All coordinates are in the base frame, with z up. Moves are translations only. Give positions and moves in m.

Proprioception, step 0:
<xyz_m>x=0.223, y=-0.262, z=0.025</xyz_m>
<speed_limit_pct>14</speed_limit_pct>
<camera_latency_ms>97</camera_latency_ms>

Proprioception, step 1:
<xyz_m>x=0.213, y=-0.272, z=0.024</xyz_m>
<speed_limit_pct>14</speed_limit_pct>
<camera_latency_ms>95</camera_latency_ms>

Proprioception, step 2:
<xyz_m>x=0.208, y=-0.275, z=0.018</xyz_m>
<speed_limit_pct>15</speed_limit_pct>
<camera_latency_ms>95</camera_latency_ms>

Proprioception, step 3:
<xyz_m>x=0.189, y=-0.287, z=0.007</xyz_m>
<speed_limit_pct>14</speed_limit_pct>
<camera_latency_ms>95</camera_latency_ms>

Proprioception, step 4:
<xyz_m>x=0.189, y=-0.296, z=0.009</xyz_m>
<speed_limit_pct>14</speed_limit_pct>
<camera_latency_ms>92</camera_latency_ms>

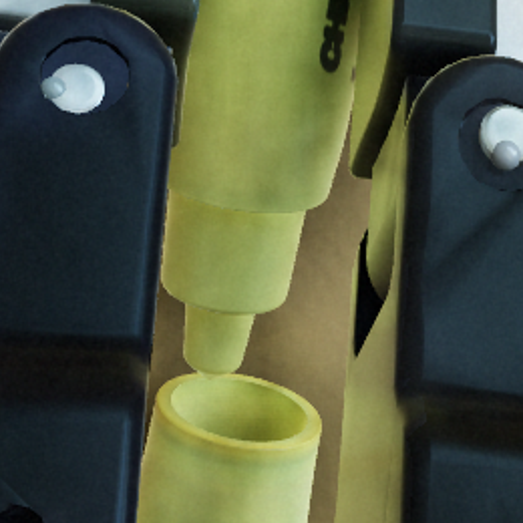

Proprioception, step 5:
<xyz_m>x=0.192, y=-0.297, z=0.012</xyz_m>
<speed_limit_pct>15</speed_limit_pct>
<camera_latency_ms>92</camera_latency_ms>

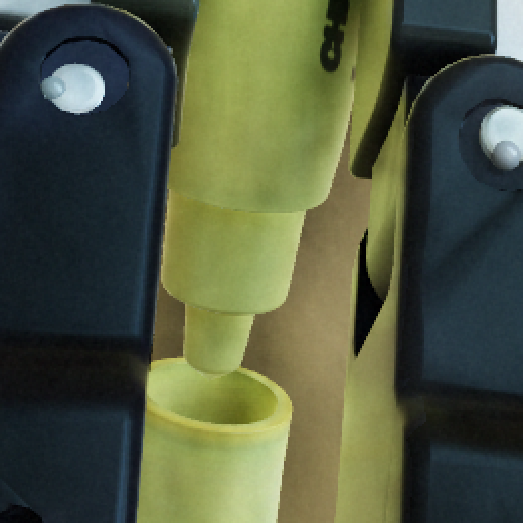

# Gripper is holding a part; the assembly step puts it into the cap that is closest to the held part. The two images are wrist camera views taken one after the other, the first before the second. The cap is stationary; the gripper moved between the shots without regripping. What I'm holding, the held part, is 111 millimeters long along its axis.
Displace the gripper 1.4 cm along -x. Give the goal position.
x=0.178, y=-0.297, z=0.012
